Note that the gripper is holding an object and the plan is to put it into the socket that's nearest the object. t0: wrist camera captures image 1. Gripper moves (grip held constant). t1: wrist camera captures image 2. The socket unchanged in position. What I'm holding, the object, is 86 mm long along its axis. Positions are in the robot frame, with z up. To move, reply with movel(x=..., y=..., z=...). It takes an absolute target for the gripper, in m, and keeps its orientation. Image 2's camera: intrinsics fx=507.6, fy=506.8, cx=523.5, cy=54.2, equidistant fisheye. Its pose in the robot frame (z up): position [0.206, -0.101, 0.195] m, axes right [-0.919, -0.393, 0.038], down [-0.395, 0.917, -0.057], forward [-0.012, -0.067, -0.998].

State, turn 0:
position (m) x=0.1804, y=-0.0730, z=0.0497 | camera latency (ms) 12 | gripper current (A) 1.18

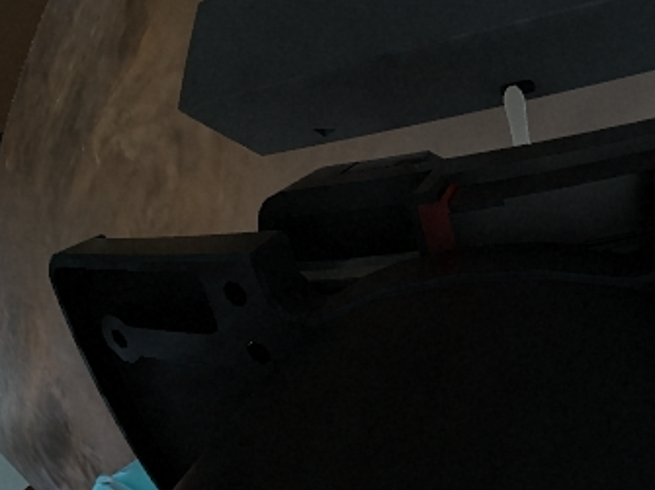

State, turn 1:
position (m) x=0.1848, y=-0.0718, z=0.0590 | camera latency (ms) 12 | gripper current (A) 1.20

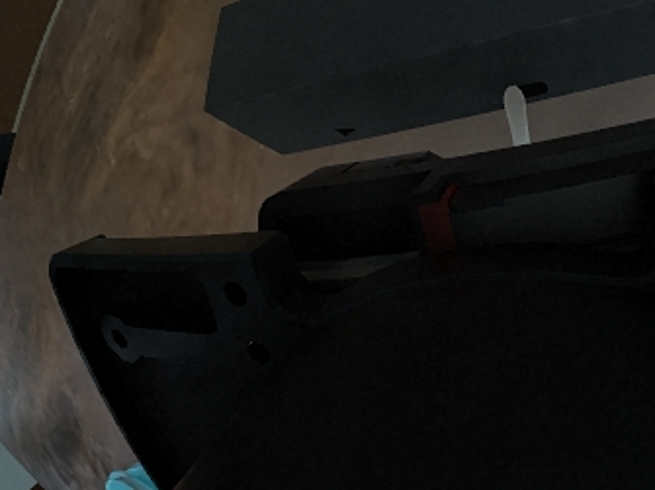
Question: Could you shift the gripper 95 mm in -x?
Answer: movel(x=0.0898, y=-0.0718, z=0.0590)

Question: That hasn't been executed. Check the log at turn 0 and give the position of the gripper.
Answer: x=0.1804, y=-0.0730, z=0.0497
